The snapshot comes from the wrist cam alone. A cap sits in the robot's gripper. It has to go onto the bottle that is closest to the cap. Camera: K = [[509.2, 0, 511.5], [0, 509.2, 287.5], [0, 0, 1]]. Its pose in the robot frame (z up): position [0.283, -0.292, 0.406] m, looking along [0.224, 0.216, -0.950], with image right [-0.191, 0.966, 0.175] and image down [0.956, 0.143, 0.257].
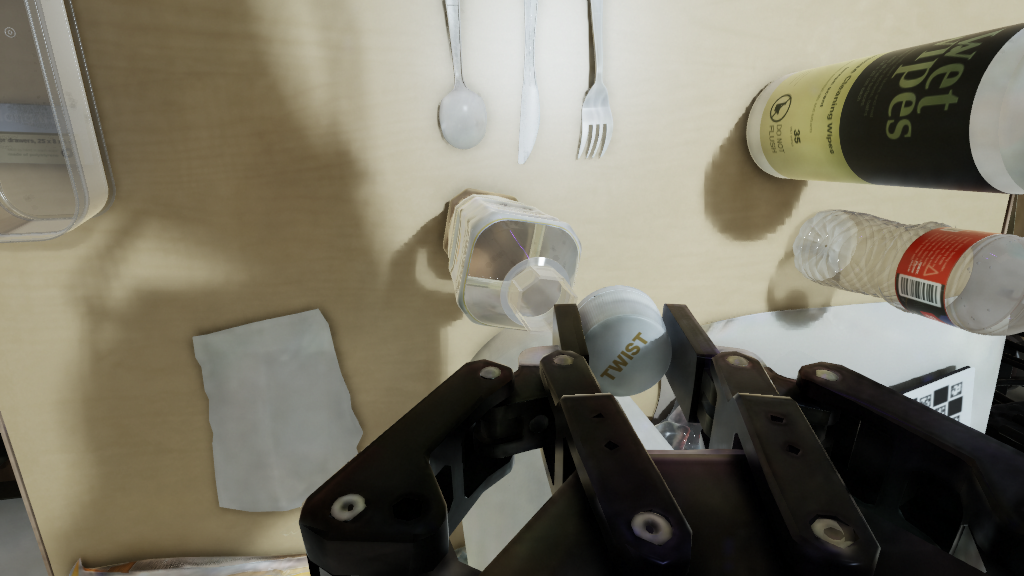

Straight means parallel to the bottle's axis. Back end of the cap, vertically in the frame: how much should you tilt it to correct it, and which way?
6°, up

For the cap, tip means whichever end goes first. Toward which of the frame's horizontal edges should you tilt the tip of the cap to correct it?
Toward the bottom edge

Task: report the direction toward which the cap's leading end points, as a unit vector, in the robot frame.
[-0.14, 0.17, -0.98]

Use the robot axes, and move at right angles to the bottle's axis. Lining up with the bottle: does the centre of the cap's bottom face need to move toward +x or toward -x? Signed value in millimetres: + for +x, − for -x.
4.8

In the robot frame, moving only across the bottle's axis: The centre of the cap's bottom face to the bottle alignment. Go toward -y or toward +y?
-y

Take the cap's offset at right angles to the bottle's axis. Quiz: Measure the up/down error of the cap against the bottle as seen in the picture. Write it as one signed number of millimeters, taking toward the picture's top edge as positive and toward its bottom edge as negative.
+1.8 mm

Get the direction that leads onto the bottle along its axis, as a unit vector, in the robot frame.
[0.00, 0.00, -1.00]

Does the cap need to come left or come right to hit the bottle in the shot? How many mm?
Left, 15.6 mm
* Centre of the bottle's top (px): x=546, y=306
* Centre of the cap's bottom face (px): x=613, y=327
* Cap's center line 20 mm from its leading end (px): x=624, y=354
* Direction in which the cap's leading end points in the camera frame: [0.02, -0.36, 0.93]
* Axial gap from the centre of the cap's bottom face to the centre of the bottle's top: 33.5 mm
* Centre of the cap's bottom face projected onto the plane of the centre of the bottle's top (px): x=583, y=300
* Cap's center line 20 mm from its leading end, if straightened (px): x=637, y=348
